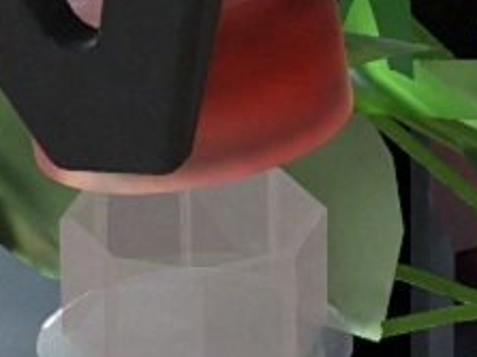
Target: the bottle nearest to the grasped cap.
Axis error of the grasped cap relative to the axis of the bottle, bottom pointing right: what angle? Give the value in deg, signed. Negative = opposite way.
9
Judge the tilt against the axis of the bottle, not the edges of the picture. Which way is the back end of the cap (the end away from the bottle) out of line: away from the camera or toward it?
Away from the camera
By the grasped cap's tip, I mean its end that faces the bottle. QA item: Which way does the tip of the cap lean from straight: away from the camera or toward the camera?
The tip leans 4° toward the camera.
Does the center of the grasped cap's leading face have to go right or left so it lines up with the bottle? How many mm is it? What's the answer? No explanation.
Left, 0.1 mm
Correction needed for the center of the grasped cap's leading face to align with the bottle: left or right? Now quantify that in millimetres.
Left, 0.1 mm
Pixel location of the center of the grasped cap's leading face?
(194, 127)
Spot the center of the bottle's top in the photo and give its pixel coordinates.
(193, 213)
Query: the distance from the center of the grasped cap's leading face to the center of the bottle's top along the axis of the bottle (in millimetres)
10.0 mm
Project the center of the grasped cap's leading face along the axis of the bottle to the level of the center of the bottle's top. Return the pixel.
(195, 214)
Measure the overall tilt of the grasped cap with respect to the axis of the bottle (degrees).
10 degrees
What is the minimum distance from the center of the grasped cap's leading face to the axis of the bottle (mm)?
0.3 mm
